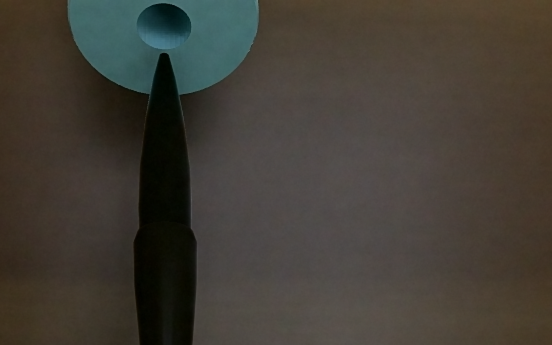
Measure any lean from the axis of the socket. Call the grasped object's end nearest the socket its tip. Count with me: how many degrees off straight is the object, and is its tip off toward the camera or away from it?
5 degrees, toward the camera.
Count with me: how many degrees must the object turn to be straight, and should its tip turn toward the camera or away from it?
5 degrees, away from the camera.
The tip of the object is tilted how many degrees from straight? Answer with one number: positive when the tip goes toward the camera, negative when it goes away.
+5°
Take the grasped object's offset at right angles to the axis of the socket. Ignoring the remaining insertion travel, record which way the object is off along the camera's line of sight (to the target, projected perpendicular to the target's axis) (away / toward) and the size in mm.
Away, 4.4 mm
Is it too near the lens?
No
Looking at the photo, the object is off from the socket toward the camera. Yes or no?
No
